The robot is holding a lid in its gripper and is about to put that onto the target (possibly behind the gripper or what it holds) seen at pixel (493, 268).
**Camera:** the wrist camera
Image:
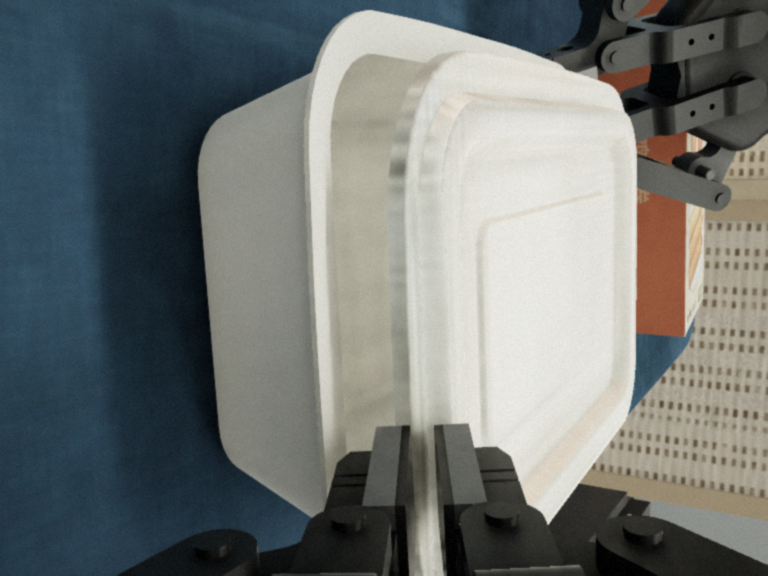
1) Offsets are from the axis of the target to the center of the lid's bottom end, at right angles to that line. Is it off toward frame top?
No
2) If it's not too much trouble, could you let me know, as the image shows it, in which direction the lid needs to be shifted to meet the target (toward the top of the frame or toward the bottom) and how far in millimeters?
Toward the top of the frame, 8 mm
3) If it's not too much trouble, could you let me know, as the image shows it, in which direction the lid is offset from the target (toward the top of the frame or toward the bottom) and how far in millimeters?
Toward the bottom of the frame, 8 mm
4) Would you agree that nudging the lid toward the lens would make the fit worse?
No
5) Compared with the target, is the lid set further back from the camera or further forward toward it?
Further back
